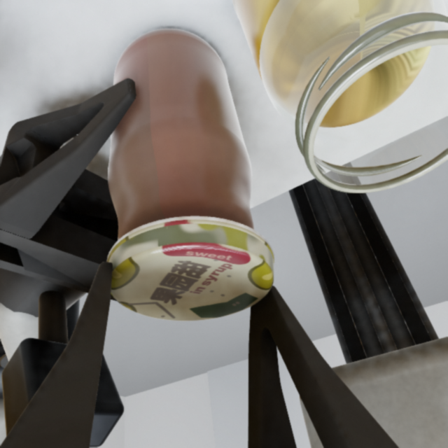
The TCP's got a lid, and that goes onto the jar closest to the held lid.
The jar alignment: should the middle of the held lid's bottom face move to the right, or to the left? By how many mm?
0.7 mm left
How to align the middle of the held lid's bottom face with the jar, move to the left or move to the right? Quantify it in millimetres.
0.7 mm left
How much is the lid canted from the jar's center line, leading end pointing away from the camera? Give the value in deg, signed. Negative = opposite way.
-1
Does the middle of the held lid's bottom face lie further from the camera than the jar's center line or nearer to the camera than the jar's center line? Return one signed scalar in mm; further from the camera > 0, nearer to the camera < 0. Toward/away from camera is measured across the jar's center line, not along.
-5.7
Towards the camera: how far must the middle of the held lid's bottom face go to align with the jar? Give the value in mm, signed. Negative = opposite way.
-5.7
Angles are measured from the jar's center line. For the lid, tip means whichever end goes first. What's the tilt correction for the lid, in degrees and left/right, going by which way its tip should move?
4° left
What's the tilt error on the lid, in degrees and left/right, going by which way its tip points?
4° right
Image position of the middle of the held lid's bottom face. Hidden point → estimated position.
[192, 265]
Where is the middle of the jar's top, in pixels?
[188, 250]
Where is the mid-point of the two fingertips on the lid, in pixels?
[189, 281]
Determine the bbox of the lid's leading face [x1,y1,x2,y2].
[107, 214, 273, 301]
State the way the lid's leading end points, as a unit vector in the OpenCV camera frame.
[-0.07, -0.80, 0.60]
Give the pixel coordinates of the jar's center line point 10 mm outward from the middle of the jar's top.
[191, 272]
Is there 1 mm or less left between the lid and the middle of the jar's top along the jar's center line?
no
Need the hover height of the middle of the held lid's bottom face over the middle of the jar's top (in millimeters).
10.3
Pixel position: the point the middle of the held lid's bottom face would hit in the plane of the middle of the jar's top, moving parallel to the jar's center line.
[189, 241]
